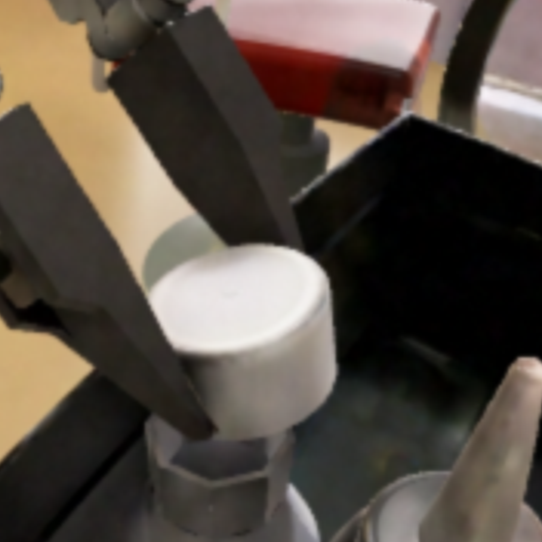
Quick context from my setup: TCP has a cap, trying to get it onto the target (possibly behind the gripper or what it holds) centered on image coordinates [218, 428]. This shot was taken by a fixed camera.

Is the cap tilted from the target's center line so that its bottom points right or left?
right
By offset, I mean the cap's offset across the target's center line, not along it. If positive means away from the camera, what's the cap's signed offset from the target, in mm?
+6.9 mm
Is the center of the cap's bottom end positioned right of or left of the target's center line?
right
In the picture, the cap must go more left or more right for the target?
More left
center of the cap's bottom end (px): (248, 378)
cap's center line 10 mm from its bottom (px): (238, 336)
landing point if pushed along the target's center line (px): (246, 402)
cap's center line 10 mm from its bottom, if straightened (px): (251, 336)
